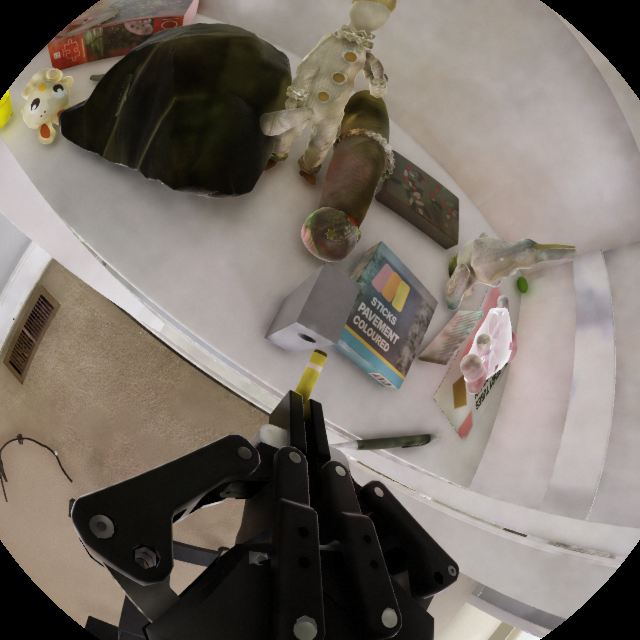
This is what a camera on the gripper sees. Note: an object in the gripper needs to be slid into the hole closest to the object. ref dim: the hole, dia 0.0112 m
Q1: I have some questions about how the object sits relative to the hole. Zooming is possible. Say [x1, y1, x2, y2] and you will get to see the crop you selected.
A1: [280, 300, 380, 400]
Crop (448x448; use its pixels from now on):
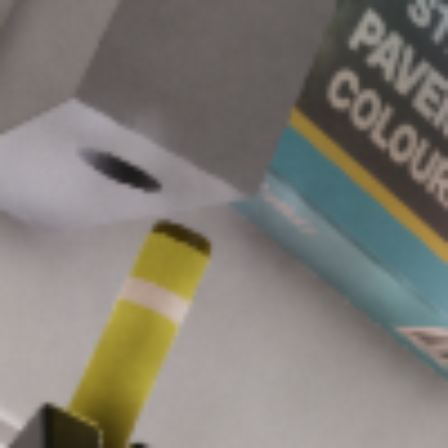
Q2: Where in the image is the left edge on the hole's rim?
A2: [77, 151]
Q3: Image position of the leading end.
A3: [184, 232]
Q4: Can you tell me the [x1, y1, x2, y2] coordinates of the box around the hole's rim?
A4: [77, 148, 161, 192]
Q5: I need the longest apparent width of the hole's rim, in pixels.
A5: 92
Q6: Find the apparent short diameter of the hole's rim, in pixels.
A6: 22
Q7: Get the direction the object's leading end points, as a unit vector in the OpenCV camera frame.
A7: [0.40, -0.86, 0.31]
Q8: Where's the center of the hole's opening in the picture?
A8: [119, 170]
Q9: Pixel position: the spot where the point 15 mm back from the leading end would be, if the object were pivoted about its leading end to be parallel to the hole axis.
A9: [133, 348]
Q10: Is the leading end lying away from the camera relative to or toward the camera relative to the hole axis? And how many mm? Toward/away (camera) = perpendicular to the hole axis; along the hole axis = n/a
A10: Hard to tell from this view: probably between 8.0 mm toward and 2.0 mm away. I'd look again from closer, or from another side.
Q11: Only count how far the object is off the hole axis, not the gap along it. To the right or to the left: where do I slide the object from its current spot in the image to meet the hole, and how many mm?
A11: To the left, 10.2 mm
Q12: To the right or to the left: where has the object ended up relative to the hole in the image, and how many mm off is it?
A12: To the right, 10.2 mm
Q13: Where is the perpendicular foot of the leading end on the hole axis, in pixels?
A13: [104, 203]
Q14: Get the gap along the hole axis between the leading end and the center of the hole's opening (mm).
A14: 4.5
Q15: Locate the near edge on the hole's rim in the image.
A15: [122, 159]
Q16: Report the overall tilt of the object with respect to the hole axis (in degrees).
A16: 0
